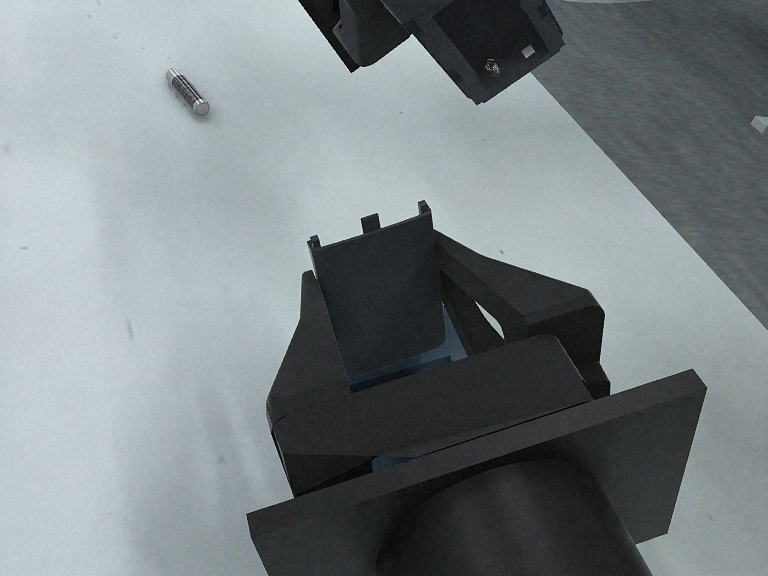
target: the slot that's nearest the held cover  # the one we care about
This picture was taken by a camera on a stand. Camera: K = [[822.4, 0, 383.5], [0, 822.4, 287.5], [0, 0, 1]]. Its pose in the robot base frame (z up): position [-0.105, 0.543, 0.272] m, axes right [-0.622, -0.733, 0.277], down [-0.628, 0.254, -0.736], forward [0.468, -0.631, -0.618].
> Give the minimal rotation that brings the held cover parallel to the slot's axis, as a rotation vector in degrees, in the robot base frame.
[0, -12, 4]

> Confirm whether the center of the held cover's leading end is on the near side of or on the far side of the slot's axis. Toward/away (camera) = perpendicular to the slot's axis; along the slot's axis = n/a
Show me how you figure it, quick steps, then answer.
Leading end at [395, 358], slot at [402, 378]
Gap along the axis ≈ 11.5 mm
Pushed straight in, it lands at [394, 376]
Its miss has a component of 1.5 px to the far side
Scale that way ≈ 2.44 px/mm
Offset = 1.5 / 2.44 = 0.6 mm
Answer: far side

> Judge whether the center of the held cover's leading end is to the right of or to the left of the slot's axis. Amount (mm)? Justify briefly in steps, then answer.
Leading end at [395, 358], slot at [402, 378]
Gap along the axis ≈ 11.5 mm
Pushed straight in, it lands at [394, 376]
Its miss has a component of 8.5 px left
Scale that way ≈ 2.84 px/mm
Offset = 8.5 / 2.84 = 3.0 mm
Answer: 3.0 mm left

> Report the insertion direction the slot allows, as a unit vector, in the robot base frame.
[0.00, -0.34, -0.94]

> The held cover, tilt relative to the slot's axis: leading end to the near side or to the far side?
near side

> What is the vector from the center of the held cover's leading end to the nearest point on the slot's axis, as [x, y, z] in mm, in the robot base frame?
[-2.4, -1.7, 0.6]

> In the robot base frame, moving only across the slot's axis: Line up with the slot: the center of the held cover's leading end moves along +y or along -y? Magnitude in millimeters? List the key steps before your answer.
Move right ≈ 3.0 mm, along [-0.66, -0.71, 0.26]
Move to the far side ≈ -0.6 mm, along [0.75, -0.62, 0.22]
y: 3.0 × -0.71 + -0.6 × -0.62 = -1.8 mm
Answer: 1.8 mm -y

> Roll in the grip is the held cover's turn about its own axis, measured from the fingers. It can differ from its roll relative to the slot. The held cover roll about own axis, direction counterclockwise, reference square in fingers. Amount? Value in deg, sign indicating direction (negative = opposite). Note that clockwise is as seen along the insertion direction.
2
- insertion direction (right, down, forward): [-0.01, 0.61, 0.79]
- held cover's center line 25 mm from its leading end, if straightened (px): [396, 316]
